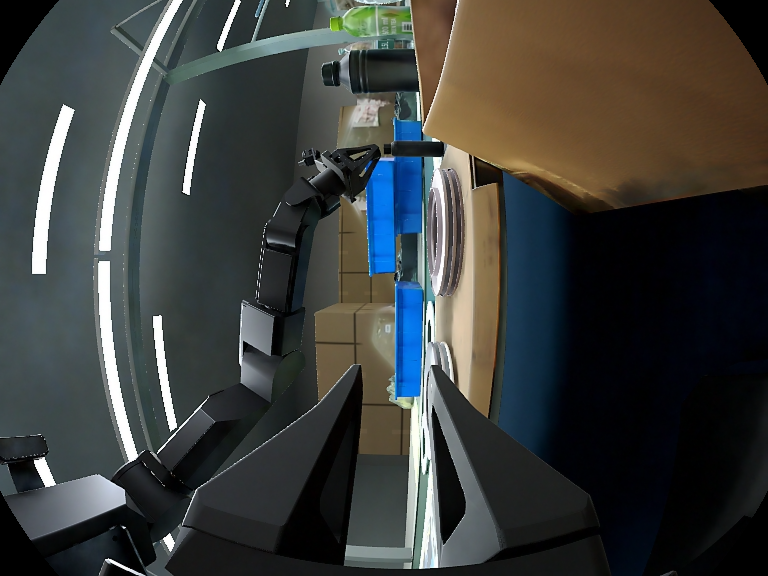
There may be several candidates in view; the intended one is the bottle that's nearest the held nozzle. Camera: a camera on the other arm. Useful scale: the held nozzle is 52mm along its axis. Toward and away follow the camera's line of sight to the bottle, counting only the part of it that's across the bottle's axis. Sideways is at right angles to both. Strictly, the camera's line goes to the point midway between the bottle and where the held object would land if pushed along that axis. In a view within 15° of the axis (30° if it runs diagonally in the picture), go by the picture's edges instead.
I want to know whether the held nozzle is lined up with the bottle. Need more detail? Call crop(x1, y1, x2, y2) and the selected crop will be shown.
crop(300, 90, 400, 190)
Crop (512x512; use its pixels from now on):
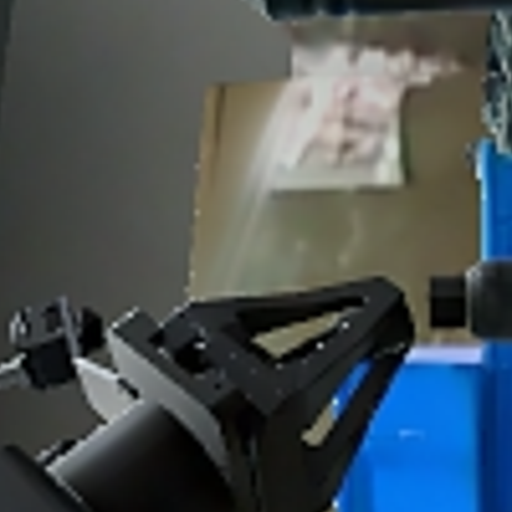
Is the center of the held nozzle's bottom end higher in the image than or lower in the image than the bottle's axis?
Lower
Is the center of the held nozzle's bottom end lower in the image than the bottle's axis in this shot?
Yes
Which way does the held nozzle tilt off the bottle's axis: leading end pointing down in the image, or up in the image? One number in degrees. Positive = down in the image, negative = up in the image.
-20.1
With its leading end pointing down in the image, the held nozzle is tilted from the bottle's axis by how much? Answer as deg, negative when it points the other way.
-20.1
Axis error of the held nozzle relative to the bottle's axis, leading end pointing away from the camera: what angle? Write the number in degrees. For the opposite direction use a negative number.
18.8
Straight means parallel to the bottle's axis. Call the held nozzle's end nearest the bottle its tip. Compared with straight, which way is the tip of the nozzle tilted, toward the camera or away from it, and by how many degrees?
Away from the camera, 18.8°
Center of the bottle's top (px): [429, 302]
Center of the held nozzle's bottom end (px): [400, 311]
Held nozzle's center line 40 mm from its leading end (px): [304, 350]
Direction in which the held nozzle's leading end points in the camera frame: [0.89, -0.44, 0.08]
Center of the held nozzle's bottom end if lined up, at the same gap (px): [398, 303]
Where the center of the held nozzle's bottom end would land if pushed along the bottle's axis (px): [431, 310]
